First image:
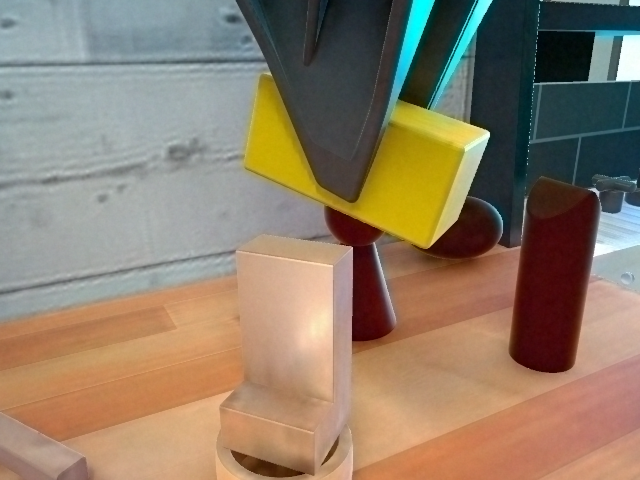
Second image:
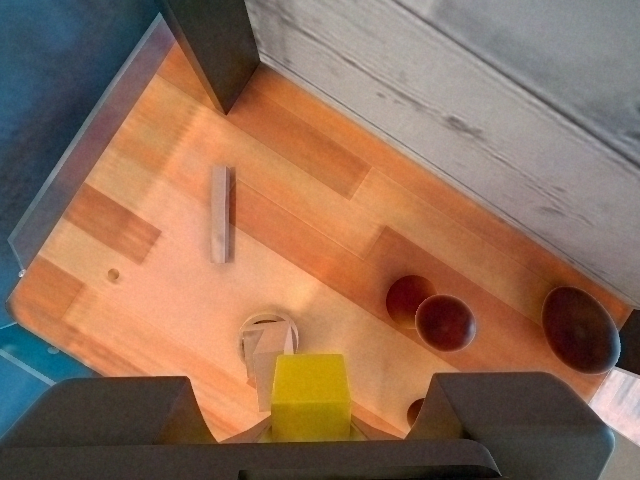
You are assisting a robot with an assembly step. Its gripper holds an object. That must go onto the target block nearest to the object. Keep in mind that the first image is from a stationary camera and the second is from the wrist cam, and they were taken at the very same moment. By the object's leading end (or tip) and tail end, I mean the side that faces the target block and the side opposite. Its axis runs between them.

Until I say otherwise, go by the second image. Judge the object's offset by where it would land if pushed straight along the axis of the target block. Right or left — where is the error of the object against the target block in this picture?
Right
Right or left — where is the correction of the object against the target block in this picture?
Left
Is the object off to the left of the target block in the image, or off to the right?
It's off to the right.
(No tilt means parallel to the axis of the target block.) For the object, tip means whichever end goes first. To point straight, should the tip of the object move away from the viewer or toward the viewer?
away
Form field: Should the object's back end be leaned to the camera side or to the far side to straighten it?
The back end should be leaned 15.5° to the camera side.
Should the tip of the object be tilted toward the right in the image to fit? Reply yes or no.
yes
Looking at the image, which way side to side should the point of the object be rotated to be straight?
Right
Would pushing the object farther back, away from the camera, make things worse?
Yes
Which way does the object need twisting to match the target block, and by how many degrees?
Counterclockwise, 6.2°
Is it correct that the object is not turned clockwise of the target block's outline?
No
